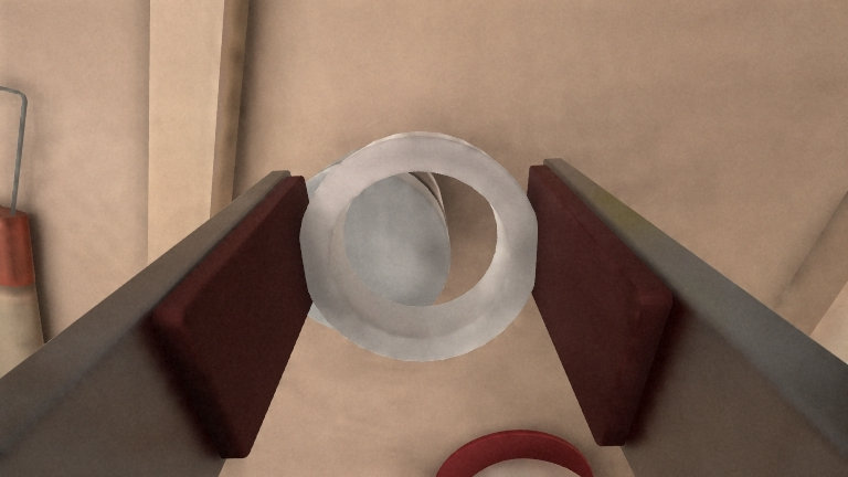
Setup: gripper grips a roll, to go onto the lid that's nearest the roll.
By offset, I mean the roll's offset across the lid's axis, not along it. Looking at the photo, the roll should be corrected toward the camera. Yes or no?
No

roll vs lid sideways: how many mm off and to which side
13 mm, right
